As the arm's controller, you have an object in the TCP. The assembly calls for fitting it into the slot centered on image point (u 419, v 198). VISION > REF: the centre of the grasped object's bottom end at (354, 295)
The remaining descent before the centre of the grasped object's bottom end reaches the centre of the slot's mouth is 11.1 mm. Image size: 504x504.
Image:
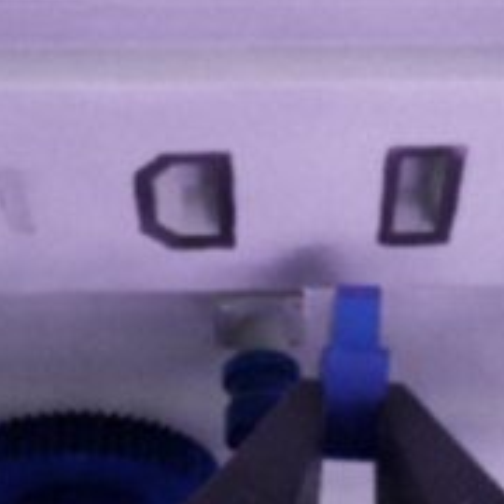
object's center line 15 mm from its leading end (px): (350, 389)
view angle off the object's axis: 80°
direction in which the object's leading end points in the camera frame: [0.05, -0.97, 0.22]
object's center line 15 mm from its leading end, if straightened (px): (360, 375)
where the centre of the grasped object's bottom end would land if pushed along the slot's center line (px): (350, 240)
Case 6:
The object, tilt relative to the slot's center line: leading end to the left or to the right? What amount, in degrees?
right, 7°
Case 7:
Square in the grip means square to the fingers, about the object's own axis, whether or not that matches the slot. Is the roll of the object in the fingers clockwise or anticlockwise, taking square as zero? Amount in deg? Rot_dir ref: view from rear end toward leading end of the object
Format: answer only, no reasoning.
clockwise, 3°
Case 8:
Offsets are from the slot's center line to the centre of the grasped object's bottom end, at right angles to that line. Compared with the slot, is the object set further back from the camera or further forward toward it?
Further back
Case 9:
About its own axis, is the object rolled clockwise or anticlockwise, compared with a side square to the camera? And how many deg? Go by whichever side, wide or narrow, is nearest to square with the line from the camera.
clockwise, 5°
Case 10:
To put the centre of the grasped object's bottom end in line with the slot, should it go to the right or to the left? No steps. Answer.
right
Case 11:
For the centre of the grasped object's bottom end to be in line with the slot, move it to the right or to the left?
right
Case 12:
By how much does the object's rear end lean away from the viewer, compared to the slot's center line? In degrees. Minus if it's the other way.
25
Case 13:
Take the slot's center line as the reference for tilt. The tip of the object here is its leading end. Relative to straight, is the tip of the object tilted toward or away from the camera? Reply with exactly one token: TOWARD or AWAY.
TOWARD
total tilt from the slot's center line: 26°
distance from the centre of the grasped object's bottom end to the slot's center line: 15 mm
